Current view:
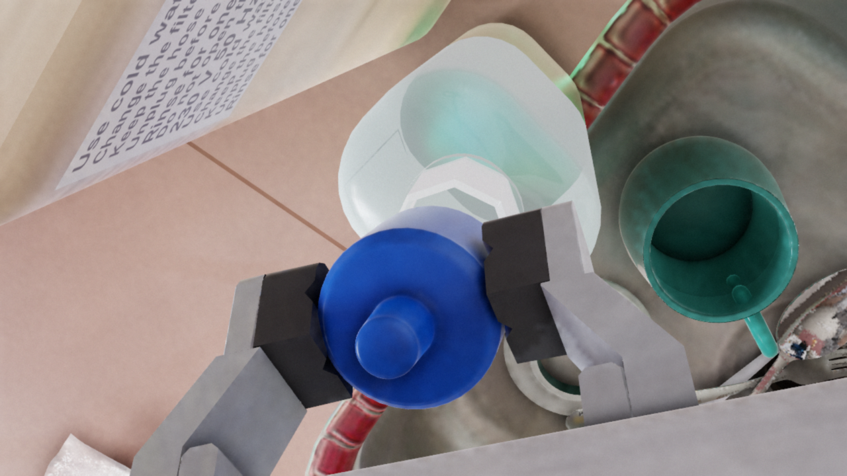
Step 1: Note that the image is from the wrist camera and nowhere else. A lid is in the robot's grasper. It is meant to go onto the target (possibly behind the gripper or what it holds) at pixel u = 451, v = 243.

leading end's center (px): (434, 285)
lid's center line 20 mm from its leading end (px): (411, 315)
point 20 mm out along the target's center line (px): (438, 276)
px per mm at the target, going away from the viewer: 5.3
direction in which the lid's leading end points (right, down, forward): [0.19, -0.19, 0.96]
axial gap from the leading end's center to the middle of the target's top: 6.6 mm
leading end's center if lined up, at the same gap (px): (447, 253)
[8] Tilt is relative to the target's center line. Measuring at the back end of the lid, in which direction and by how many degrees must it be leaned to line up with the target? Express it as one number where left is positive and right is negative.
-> -4.9°
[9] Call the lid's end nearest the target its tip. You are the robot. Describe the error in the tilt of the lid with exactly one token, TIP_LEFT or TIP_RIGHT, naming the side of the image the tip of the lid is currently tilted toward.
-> TIP_RIGHT
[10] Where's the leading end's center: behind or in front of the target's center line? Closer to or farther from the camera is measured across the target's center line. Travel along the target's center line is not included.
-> behind
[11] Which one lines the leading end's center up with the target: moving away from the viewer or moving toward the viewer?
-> toward
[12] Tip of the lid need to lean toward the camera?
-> Yes
